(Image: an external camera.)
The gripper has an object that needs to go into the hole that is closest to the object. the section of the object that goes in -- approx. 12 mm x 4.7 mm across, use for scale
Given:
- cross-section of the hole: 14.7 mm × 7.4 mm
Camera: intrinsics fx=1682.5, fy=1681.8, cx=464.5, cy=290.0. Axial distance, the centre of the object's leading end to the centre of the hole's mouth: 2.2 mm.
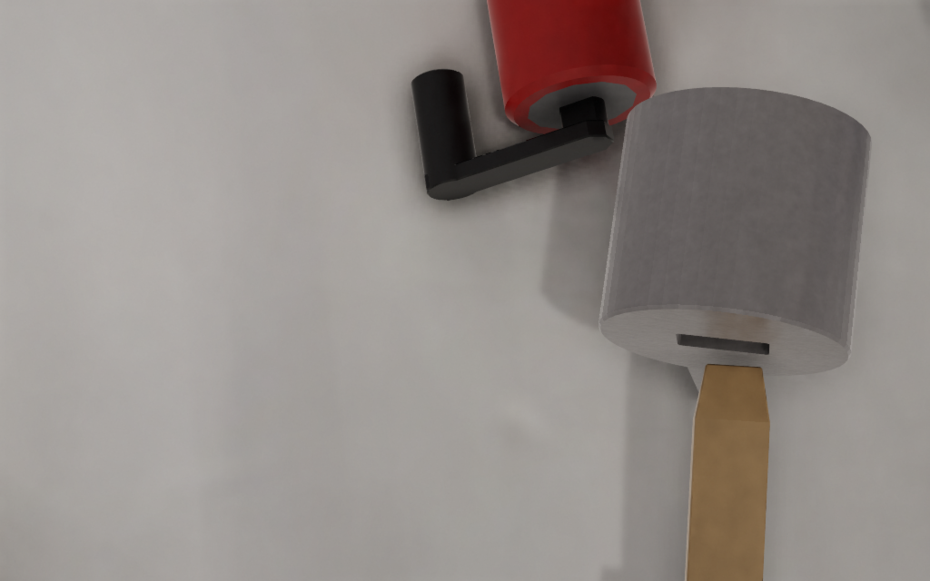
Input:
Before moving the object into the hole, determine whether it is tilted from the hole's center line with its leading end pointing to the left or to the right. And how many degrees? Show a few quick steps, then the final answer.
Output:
Leading end at (733, 365)
30 mm back along its center line: (724, 552)
If it were straight, that would be at (712, 549)
The difference has a component of 12.8 px to the right
At about 6.39 px/mm, that's 12.8 / 6.39 = 2.0 mm
Its back end leans asin(2.0 / 30) = 4° that way, so its leading end points to the left
So: 4° left
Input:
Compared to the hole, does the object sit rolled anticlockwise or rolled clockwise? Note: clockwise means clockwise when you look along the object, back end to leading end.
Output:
clockwise
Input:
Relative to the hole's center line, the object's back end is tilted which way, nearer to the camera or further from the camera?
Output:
further
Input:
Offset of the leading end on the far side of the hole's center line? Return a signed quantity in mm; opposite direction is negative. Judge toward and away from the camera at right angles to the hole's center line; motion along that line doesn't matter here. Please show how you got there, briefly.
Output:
Leading end at (733, 365), hole at (722, 344)
Gap along the axis ≈ 2.2 mm
Pushed straight in, it lands at (735, 352)
Its miss has a component of 7.0 px further from the camera
Scale that way ≈ 1.49 px/mm
Offset = 7.0 / 1.49 = 4.7 mm
So: 4.7
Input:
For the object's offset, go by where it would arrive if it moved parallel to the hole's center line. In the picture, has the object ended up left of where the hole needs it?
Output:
No
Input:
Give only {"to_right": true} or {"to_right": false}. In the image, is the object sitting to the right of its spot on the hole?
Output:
{"to_right": true}
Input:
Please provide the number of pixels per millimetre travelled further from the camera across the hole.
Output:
1.5
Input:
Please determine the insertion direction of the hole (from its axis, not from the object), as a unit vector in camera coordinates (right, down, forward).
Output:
[0.15, -0.96, 0.25]
